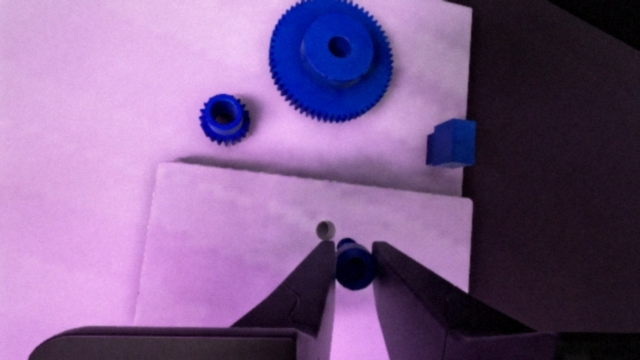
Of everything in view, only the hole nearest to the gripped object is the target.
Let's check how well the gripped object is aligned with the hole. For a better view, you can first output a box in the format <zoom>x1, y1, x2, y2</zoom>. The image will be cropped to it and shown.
<zoom>280, 170, 410, 300</zoom>
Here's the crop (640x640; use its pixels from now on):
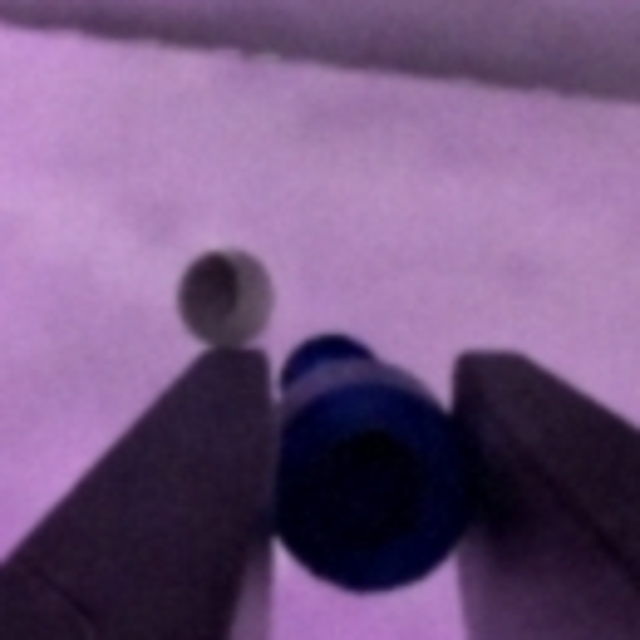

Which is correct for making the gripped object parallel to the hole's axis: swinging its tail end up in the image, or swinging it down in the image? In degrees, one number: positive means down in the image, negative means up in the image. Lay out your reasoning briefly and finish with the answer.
Leading end at (331,386)
20 mm back along its center line: (354,451)
If it were straight, that would be at (420,420)
The difference has a component of 30.4 px down in the image
At about 15.6 px/mm, that's 30.4 / 15.6 = 1.9 mm
Its tail end leans asin(1.9 / 20) = 5° that way, so its leading end points up in the image
Final answer: -5

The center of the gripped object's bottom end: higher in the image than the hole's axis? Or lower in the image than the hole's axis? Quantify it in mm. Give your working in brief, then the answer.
Leading end at (331,386), hole at (226,298)
Gap along the axis ≈ 27.4 mm
Pushed straight in, it lands at (245,353)
Its miss has a component of 55.7 px down in the image
Scale that way ≈ 10.93 px/mm
Offset = 55.7 / 10.93 = 5.1 mm
Final answer: Lower, 5.1 mm

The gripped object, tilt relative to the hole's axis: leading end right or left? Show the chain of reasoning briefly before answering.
Leading end at (331,386)
20 mm back along its center line: (354,451)
If it were straight, that would be at (420,420)
The difference has a component of 63.1 px left
At about 14.64 px/mm, that's 63.1 / 14.64 = 4.3 mm
Its tail end leans asin(4.3 / 20) = 12° that way, so its leading end points right
Final answer: Right

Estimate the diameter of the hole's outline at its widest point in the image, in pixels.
99 px

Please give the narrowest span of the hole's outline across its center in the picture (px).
93 px

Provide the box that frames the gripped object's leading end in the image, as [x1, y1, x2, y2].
[277, 332, 385, 440]

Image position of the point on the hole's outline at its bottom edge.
(226,347)

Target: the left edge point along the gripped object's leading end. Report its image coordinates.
(276,385)

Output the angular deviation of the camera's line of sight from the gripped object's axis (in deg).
13°
